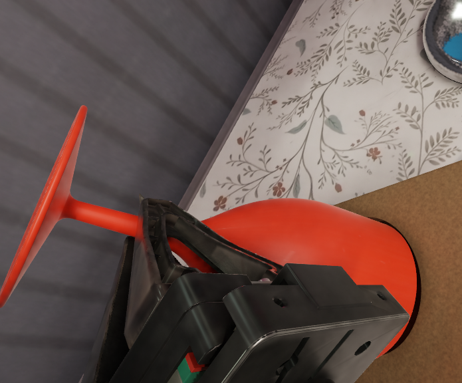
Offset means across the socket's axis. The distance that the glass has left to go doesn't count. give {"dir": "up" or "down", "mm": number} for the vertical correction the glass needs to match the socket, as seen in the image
{"dir": "up", "mm": 2.4}
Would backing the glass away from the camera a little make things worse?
No
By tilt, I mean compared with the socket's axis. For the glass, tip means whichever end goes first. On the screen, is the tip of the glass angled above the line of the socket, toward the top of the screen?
No
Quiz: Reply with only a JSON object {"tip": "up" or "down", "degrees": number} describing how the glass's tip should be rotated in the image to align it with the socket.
{"tip": "up", "degrees": 11}
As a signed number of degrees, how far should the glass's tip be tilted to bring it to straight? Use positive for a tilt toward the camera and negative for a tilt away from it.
-2°
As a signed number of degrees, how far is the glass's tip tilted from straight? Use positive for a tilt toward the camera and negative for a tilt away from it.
+2°
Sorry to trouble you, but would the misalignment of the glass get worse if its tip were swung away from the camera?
No
